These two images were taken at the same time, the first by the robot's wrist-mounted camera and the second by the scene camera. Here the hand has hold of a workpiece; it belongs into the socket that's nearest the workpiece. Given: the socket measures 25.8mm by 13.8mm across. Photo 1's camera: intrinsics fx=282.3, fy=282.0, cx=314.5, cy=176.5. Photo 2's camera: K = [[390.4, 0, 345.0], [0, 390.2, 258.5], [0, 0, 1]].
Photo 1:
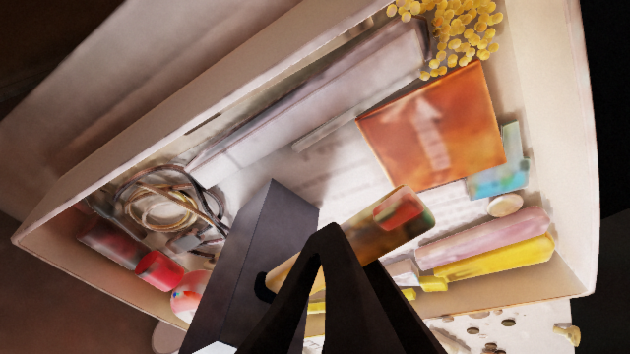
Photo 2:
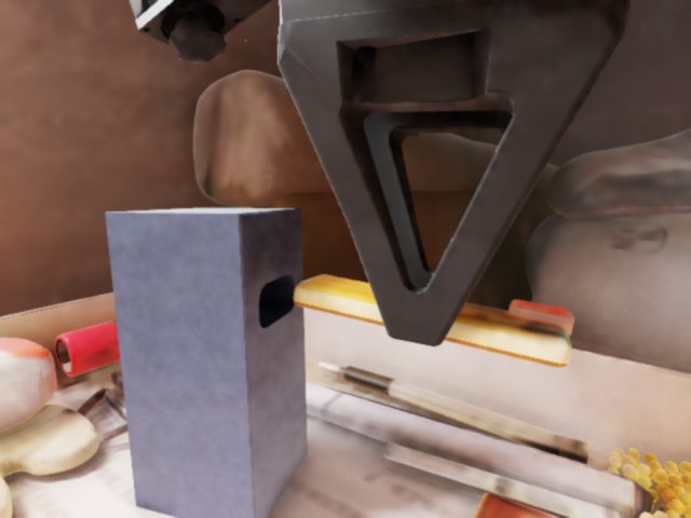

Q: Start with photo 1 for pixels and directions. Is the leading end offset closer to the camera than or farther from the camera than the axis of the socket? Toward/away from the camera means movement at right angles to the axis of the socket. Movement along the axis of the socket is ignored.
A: Closer
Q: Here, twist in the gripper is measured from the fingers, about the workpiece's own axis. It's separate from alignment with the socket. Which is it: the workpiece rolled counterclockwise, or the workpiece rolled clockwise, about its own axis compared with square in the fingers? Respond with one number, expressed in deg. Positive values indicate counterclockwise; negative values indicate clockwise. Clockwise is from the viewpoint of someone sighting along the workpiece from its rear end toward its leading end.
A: -2
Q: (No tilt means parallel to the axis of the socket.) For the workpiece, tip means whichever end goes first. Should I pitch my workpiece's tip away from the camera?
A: Yes.
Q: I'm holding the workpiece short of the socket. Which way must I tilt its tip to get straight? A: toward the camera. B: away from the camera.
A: B
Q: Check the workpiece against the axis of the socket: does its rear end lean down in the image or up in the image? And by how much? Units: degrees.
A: Up, 1 degree
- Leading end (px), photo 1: [279, 290]
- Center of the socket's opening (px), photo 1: [276, 292]
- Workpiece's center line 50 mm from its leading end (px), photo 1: [362, 240]
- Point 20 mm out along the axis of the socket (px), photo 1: [301, 278]
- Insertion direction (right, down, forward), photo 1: [-0.64, 0.54, 0.54]
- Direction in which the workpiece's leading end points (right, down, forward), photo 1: [-0.71, 0.57, 0.42]
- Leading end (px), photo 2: [305, 288]
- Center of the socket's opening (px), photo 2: [278, 299]
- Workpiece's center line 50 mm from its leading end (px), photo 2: [461, 320]
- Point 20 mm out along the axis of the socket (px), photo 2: [336, 303]
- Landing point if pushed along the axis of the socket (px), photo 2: [282, 286]
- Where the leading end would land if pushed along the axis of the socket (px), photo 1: [269, 296]
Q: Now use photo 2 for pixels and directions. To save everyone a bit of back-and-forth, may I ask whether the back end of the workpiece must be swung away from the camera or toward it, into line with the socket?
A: Away
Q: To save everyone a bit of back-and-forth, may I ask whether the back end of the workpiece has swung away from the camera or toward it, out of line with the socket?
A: Toward
